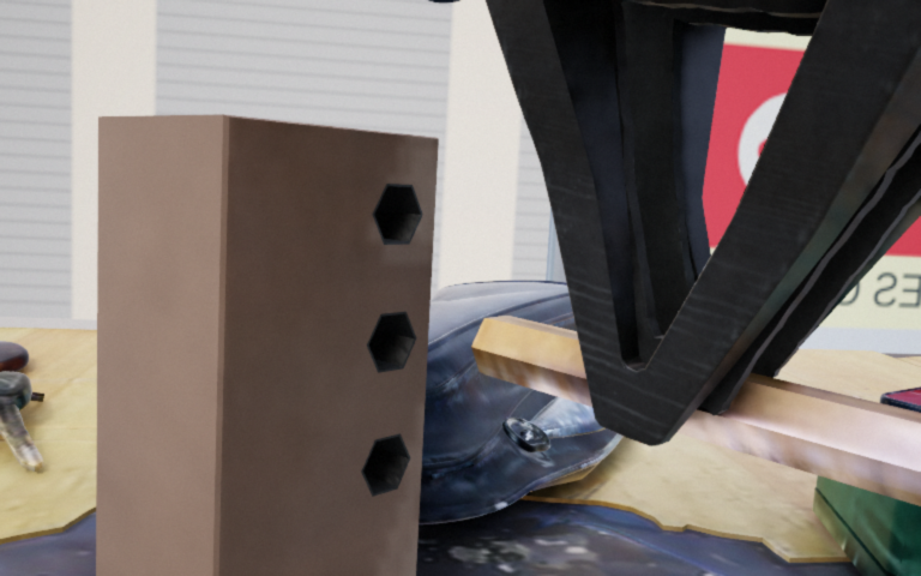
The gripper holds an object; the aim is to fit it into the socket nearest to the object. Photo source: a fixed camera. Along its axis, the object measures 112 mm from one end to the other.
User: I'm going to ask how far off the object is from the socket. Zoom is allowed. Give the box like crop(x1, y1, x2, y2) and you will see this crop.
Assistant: crop(340, 160, 660, 480)
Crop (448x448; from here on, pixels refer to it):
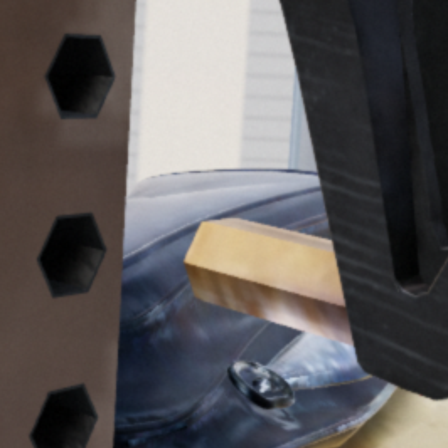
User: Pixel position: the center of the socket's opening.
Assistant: (72, 254)
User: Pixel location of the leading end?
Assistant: (207, 255)
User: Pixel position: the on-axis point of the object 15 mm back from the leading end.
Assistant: (306, 281)
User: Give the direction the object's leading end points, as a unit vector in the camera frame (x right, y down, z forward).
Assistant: [-0.73, -0.16, 0.66]
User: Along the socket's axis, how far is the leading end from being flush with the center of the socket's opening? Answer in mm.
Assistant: 24.5 mm
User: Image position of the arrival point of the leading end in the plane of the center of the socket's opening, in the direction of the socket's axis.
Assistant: (71, 226)
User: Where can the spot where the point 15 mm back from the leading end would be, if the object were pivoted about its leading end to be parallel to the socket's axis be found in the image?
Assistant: (306, 277)
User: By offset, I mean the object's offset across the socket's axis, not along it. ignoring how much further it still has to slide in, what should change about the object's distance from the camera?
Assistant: make it farther
